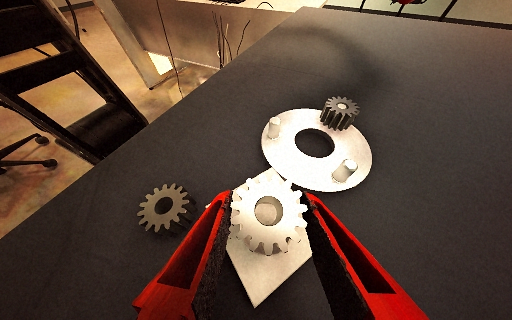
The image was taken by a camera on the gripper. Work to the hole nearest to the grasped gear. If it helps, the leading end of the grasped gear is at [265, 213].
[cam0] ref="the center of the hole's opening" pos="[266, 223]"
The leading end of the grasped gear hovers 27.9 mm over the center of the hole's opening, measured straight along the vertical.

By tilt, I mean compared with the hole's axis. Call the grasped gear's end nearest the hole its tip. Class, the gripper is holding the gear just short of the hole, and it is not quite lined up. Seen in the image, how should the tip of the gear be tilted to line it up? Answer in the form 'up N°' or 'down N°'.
down 13°
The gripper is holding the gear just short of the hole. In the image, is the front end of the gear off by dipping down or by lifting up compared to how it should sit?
up
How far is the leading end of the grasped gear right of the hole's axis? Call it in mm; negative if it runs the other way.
-2.4
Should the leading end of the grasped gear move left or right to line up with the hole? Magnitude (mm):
2.4 mm right
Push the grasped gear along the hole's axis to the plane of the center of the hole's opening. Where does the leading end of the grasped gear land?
[263, 222]
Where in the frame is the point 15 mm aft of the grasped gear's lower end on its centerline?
[267, 211]
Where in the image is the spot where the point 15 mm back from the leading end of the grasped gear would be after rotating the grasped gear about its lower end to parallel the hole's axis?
[267, 205]
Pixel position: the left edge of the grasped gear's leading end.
[234, 213]
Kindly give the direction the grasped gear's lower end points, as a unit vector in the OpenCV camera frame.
[-0.01, 0.38, 0.93]
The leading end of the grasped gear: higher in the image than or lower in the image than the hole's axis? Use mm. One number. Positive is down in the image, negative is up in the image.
-0.8
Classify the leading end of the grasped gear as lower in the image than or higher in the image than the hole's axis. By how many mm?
0.8 mm higher
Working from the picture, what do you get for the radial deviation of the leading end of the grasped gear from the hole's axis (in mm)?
2.6
